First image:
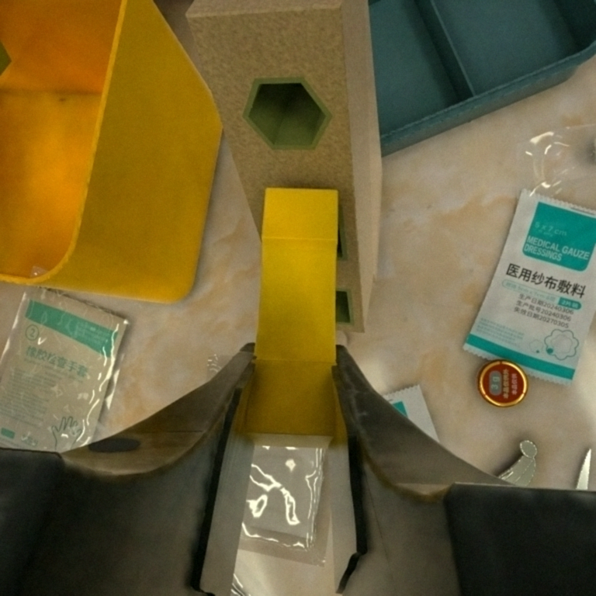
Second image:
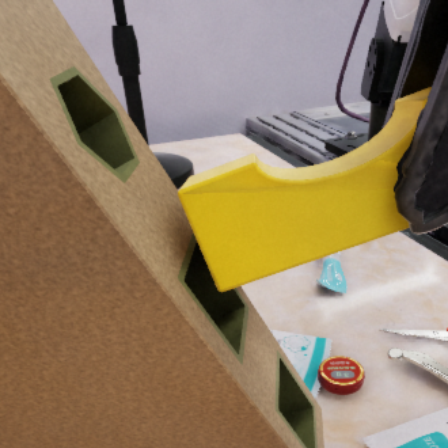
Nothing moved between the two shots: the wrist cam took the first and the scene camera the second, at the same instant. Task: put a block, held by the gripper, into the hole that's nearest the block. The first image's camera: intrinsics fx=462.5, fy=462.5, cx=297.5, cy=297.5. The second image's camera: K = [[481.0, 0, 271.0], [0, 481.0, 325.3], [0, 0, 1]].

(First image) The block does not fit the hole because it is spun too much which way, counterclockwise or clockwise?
clockwise
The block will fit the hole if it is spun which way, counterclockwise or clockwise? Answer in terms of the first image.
counterclockwise
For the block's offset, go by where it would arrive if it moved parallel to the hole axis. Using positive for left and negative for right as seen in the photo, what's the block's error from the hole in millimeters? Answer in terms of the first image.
+5 mm
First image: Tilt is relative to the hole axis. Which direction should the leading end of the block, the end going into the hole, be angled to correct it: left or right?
right
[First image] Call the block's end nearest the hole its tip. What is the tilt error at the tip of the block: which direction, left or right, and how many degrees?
Left, 11°
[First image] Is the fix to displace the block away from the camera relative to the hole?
Yes
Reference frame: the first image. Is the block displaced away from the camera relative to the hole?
No
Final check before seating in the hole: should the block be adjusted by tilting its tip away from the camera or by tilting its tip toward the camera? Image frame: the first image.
It should be adjusted by tilting its tip 6° away from the camera.
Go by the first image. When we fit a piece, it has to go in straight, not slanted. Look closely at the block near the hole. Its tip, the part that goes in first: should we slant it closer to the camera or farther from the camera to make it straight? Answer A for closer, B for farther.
B
